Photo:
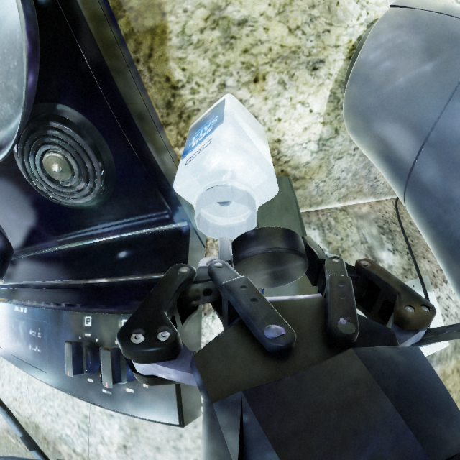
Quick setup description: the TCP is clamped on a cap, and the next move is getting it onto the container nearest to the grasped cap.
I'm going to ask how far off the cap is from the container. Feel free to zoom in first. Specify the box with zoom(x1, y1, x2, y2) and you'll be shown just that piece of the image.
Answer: zoom(180, 90, 430, 340)
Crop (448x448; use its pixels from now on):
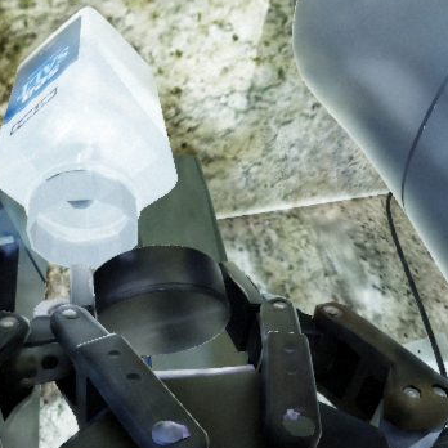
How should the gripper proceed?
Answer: Shift the cap 29.4 mm to the left and 3.8 mm toward the viewer. Then slide it straight on.
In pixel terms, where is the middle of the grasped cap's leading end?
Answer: (155, 286)
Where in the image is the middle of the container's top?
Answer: (82, 237)
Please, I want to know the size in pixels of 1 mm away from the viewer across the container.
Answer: 1.5
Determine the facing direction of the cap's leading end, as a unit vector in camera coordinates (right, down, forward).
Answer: [-0.01, -0.79, 0.61]
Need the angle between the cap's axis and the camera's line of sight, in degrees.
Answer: 58 deg
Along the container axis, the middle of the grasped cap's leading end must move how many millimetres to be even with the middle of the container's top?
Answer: 25.5 mm
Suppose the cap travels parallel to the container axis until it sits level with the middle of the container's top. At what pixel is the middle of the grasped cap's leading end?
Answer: (149, 238)
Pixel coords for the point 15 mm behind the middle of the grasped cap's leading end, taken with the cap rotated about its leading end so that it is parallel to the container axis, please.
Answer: (159, 319)
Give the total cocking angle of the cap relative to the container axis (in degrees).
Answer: 0 deg
